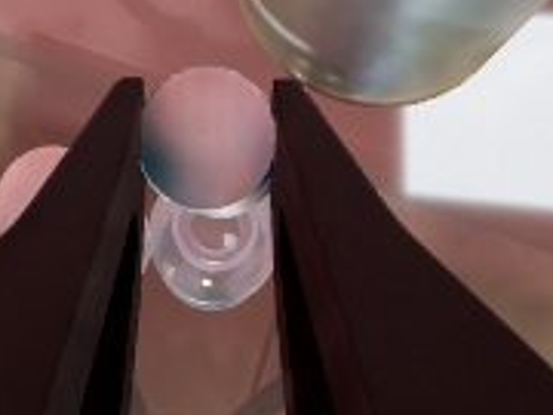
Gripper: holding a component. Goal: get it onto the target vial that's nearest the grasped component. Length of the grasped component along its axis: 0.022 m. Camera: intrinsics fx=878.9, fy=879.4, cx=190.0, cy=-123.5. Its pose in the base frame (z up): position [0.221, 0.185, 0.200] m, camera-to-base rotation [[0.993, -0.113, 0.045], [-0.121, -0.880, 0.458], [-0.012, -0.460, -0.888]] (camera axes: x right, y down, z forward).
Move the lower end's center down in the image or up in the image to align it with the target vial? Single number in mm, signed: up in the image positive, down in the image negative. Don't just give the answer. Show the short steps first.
Lower end at x=220, y=154, target vial at x=215, y=221
Gap along the axis ≈ 22.1 mm
Pushed straight on, it lands at x=217, y=178
Its miss has a component of 42.4 px up in the image
Scale that way ≈ 6.6 px/mm
Offset = 42.4 / 6.6 = 6.4 mm
=> -6.4
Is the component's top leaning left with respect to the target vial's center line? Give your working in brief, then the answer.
Lower end at x=220, y=154
20 mm back along its center line: x=207, y=138
If it were straight, that would be at x=223, y=124
The difference has a component of 16.2 px left
At about 8.4 px/mm, that's 16.2 / 8.4 = 1.9 mm
Its top leans asin(1.9 / 20) = 5° that way, so its lower end points right
=> yes
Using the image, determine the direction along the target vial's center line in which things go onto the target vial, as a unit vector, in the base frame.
[0.00, 0.00, -1.00]
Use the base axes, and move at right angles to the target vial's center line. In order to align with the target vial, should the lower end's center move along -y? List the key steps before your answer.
Move right ≈ -0.4 mm, along [0.99, -0.12, 0.00]
Move down in the image ≈ 6.4 mm, along [-0.12, -0.99, 0.00]
y: -0.4 × -0.12 + 6.4 × -0.99 = -6.3 mm
=> yes
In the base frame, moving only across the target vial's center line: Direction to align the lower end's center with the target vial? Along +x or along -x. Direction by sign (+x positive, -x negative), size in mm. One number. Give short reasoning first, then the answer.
Move right ≈ -0.4 mm, along [0.99, -0.12, 0.00]
Move down in the image ≈ 6.4 mm, along [-0.12, -0.99, 0.00]
x: -0.4 × 0.99 + 6.4 × -0.12 = -1.2 mm
=> -1.2
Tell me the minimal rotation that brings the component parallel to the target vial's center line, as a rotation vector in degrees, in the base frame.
[-4, 6, 0]
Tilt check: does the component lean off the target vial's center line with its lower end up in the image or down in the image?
up
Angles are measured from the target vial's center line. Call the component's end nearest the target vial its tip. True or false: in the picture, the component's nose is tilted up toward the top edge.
True
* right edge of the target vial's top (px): x=254, y=221
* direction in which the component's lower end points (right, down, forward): [0.11, 0.38, 0.92]
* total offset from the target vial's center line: 6.4 mm
